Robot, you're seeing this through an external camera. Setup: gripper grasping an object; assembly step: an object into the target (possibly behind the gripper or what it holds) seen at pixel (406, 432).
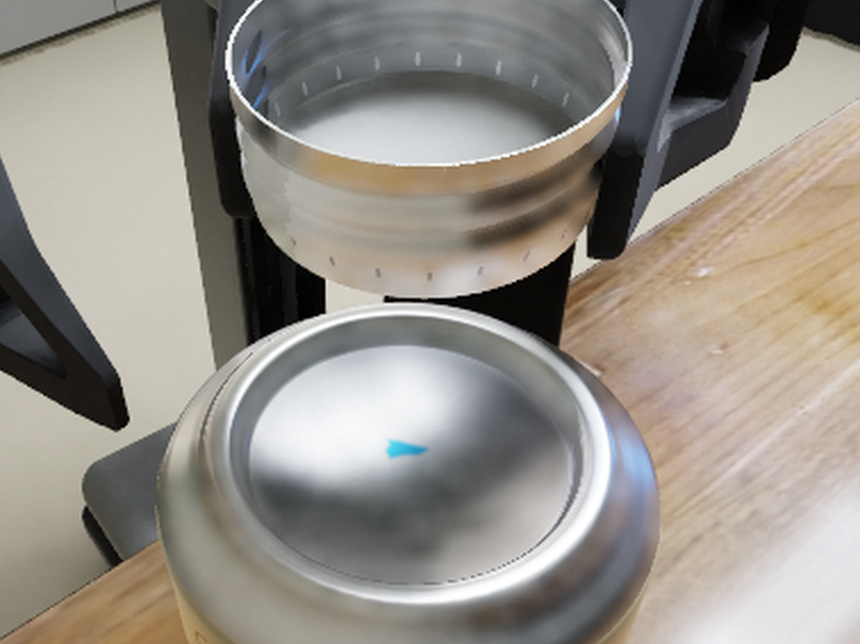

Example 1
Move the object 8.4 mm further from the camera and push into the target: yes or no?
No. That move goes the wrong way. Swing the object's tail end 4.3° further from the camera, pivoting on its lower end. Shift the object 8.4 mm nearer to the camera. Then guide it straight in.
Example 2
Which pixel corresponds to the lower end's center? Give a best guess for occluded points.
(422, 184)
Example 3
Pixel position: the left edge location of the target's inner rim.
(232, 422)
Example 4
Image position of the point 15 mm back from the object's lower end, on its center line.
(425, 60)
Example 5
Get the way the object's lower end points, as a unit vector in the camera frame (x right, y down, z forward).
[0.06, 0.63, 0.77]
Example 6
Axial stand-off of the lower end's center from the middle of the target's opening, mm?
31.4 mm
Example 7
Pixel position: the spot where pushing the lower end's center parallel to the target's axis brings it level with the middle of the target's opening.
(411, 385)
